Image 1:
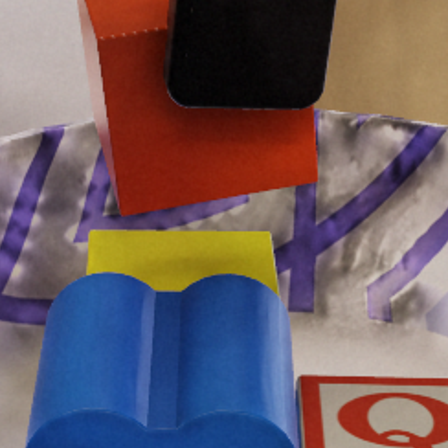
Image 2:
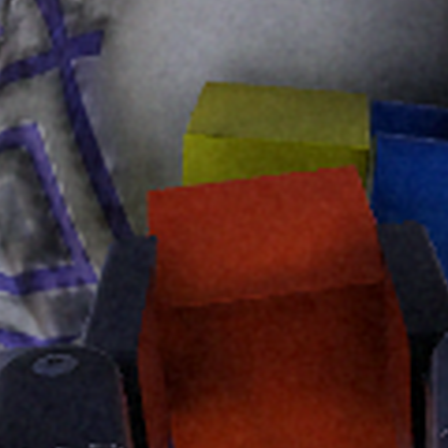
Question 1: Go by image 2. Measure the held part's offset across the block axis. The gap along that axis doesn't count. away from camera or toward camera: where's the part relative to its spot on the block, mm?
toward camera, 2.7 mm
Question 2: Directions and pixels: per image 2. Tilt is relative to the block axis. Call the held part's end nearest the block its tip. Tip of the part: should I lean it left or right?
Right.
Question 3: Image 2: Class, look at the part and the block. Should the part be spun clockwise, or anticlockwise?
clockwise
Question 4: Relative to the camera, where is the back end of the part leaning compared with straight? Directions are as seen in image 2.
Away from the camera
